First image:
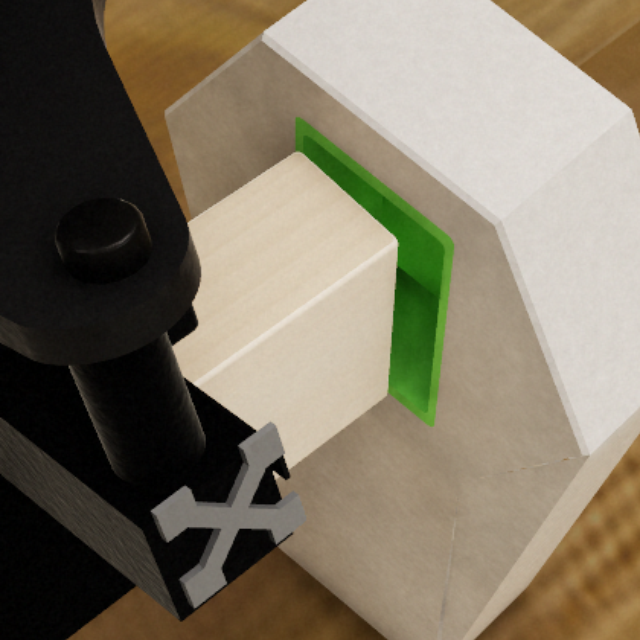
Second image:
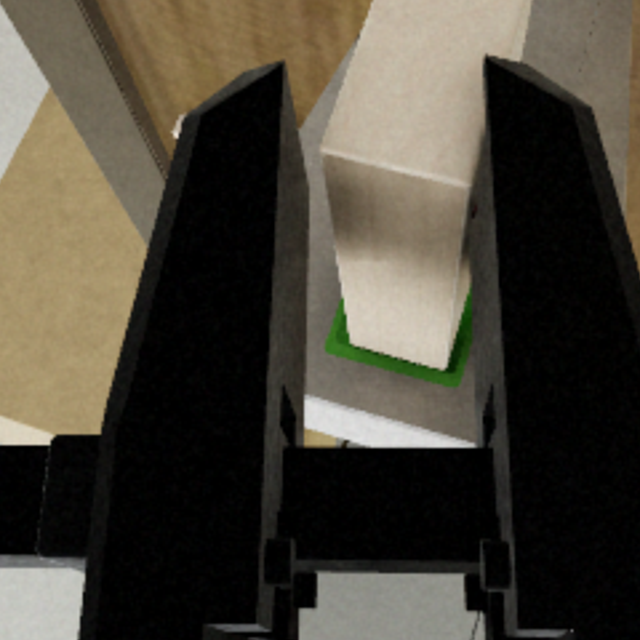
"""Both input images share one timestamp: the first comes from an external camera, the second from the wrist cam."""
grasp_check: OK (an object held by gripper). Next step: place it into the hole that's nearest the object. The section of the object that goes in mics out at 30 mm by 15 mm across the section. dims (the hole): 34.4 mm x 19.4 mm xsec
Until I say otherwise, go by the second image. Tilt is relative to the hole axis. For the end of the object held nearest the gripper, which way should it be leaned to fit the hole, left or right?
left
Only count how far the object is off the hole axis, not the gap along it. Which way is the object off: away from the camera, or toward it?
toward
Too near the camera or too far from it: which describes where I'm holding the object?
Too near the camera.
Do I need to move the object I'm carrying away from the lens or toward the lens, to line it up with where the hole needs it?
I need to move it away from the lens.
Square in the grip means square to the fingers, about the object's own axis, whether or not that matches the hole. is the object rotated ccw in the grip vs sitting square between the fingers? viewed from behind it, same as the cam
no
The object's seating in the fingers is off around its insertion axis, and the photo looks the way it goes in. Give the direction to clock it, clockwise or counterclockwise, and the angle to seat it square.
counterclockwise, 17°
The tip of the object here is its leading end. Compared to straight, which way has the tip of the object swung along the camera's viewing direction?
Away from the camera
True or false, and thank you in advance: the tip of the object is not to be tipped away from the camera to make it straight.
True
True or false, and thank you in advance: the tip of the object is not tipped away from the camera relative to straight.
False
